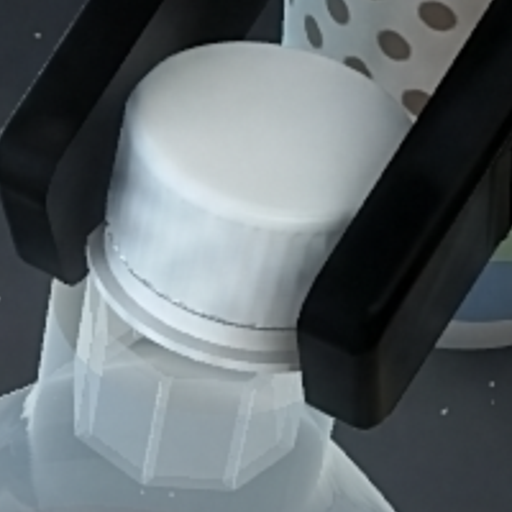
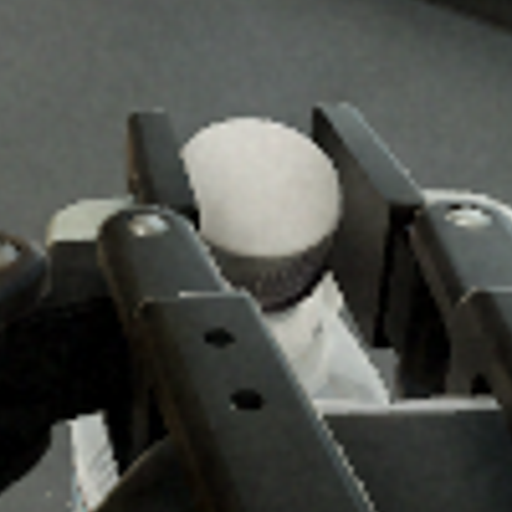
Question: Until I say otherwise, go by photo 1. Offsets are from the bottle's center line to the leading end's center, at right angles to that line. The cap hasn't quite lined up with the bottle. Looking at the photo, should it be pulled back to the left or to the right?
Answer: It should be pulled back to the left.
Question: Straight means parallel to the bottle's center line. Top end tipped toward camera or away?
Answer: away
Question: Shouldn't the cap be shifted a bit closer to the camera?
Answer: No
